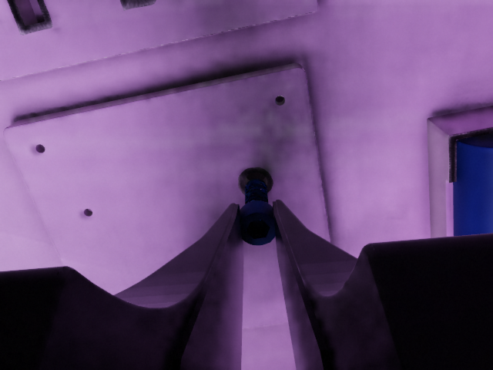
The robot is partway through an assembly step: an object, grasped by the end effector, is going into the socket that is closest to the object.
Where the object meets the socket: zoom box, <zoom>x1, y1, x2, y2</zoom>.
<zoom>210, 160, 310, 260</zoom>
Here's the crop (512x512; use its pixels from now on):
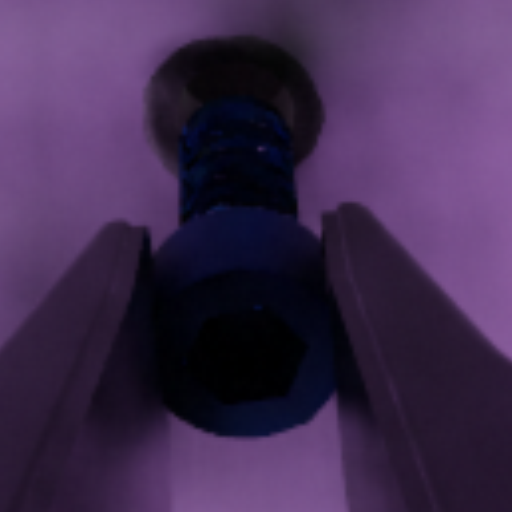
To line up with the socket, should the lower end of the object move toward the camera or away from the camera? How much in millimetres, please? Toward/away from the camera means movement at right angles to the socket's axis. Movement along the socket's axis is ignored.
Toward, 0.3 mm
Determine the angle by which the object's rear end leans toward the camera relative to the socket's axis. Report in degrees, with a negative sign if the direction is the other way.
-2
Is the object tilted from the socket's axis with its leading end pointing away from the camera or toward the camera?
Toward
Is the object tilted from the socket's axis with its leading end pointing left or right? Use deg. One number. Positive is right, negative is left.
-1
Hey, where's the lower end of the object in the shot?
(235, 141)
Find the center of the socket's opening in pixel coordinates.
(235, 115)
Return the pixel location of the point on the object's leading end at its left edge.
(179, 143)
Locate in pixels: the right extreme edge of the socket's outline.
(295, 114)
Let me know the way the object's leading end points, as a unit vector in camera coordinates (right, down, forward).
[0.00, -0.46, 0.89]
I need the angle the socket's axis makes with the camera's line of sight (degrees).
25°
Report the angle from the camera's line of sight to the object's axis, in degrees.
28°
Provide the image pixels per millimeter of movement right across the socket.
13.5
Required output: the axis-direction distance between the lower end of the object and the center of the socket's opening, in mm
3.8 mm
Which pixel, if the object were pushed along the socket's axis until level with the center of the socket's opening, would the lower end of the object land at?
(234, 119)
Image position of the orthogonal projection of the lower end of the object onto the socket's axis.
(235, 137)
